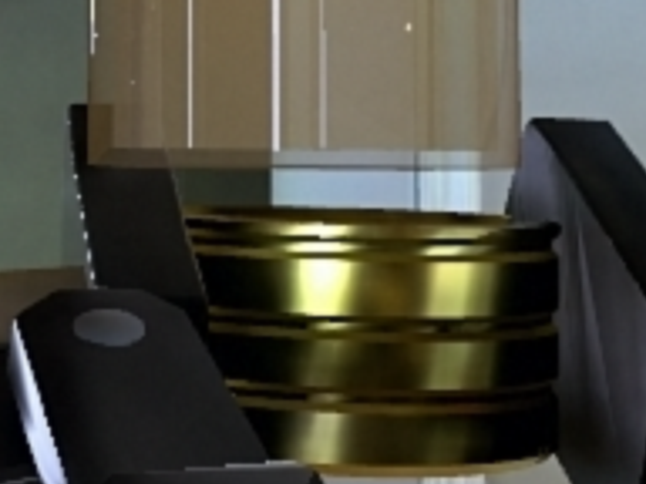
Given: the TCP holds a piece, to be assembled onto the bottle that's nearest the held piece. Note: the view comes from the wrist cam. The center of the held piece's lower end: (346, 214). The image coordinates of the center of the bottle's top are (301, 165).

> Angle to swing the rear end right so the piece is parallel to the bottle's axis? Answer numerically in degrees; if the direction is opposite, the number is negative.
+1

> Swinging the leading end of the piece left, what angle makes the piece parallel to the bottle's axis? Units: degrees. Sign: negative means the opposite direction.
+1

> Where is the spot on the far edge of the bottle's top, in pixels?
(303, 163)

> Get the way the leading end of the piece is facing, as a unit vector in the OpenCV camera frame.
[0.02, -1.00, 0.10]

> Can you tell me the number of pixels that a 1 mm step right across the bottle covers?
13.4

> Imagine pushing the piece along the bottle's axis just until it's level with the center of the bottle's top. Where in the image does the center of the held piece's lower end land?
(346, 163)

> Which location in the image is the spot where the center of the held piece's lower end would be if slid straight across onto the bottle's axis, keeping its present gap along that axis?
(301, 221)
